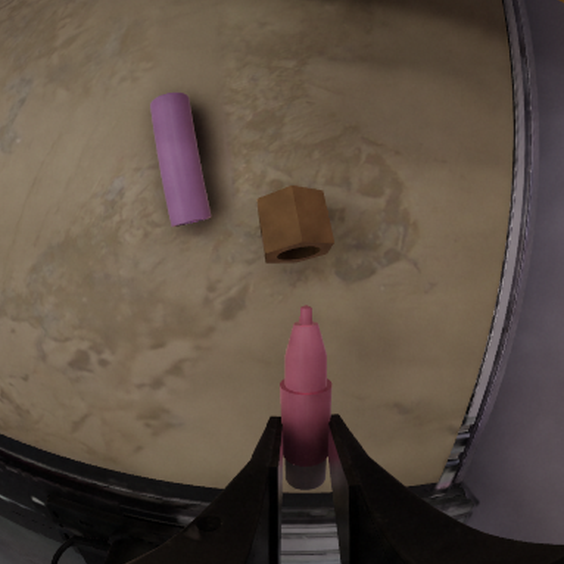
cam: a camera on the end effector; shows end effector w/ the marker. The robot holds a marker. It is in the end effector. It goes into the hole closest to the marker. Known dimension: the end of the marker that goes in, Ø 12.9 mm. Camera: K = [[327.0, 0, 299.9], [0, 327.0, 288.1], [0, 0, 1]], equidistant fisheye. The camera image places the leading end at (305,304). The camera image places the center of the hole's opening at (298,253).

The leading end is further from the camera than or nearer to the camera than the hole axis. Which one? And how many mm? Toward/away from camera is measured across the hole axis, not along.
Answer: Hard to tell from this view: somewhere between 12.0 mm nearer and 2.0 mm nearer. A closer look or another angle would help.
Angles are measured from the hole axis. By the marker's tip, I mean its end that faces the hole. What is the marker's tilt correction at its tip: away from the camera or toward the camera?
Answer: The tip needs 15° away from the camera.
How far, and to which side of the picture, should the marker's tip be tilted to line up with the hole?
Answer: 10° to the left
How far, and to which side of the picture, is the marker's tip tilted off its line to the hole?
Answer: 10° to the right
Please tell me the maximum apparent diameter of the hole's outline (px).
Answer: 44 px
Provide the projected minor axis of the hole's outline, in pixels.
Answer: 11 px
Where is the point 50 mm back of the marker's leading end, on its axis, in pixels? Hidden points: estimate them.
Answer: (305,426)
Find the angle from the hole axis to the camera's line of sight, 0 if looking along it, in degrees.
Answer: 75°
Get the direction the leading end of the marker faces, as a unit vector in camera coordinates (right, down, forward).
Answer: [0.00, -0.99, -0.12]
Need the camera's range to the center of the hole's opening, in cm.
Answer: 12.7 cm
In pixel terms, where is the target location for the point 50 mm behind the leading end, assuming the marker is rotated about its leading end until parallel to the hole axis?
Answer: (330,437)
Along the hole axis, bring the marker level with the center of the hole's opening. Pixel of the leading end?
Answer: (295,250)
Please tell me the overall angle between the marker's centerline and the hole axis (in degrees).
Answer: 18°
